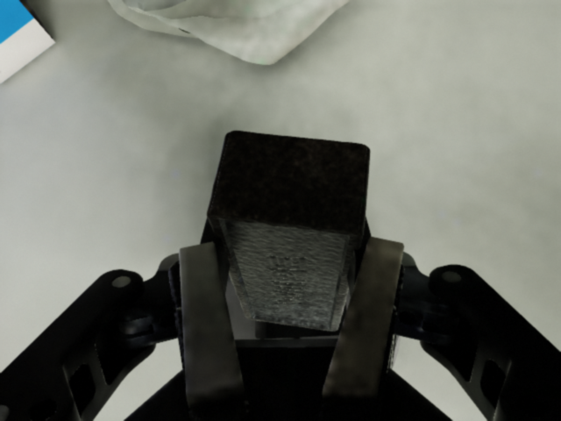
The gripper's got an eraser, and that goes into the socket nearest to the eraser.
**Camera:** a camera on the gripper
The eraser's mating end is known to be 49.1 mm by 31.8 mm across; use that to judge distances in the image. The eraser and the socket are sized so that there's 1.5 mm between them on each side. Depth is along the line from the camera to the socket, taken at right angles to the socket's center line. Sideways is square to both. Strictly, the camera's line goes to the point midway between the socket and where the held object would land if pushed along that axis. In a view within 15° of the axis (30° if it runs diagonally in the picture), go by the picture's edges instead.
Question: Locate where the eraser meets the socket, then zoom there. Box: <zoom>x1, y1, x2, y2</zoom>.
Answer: <zoom>110, 81, 450, 421</zoom>
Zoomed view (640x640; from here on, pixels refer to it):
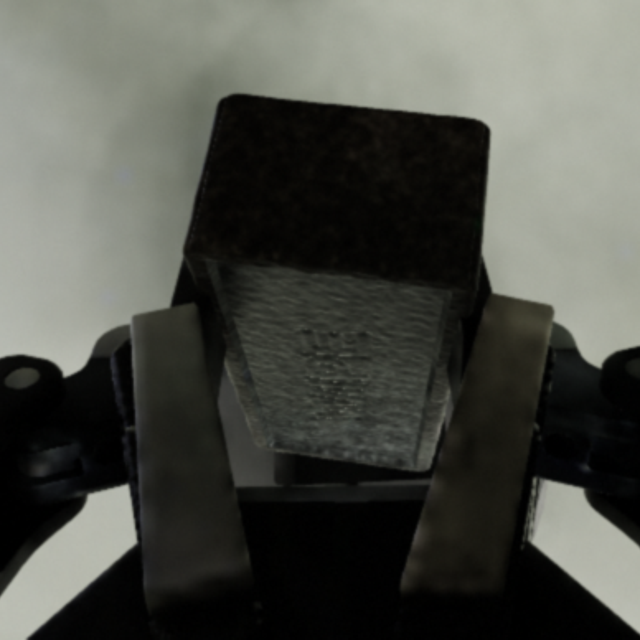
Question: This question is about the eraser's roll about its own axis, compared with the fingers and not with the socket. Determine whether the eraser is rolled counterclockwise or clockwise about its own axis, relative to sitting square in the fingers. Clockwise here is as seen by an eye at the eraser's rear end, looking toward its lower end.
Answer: Clockwise
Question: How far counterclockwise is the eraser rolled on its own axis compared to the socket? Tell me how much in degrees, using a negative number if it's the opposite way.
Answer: -9
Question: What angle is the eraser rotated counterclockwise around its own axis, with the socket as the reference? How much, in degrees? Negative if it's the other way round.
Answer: -9
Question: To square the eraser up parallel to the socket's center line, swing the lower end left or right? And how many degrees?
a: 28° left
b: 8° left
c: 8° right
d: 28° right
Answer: c
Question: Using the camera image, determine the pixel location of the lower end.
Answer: x=349, y=407
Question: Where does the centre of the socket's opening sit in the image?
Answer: x=358, y=424
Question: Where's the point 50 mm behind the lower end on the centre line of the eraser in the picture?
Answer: x=346, y=344
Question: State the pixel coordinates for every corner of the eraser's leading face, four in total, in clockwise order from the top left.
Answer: x=280, y=345, x=435, y=365, x=424, y=473, x=260, y=450
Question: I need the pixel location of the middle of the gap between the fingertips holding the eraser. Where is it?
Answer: x=334, y=268
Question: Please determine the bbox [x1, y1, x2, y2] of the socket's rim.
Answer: [273, 363, 449, 486]
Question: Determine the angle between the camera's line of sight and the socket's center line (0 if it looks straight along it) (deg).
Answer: 18°
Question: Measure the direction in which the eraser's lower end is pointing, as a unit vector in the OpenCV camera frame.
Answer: [0.04, 0.45, 0.89]
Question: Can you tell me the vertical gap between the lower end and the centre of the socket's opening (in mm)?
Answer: 18.5 mm
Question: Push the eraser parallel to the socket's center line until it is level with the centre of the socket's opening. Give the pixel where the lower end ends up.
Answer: x=360, y=424
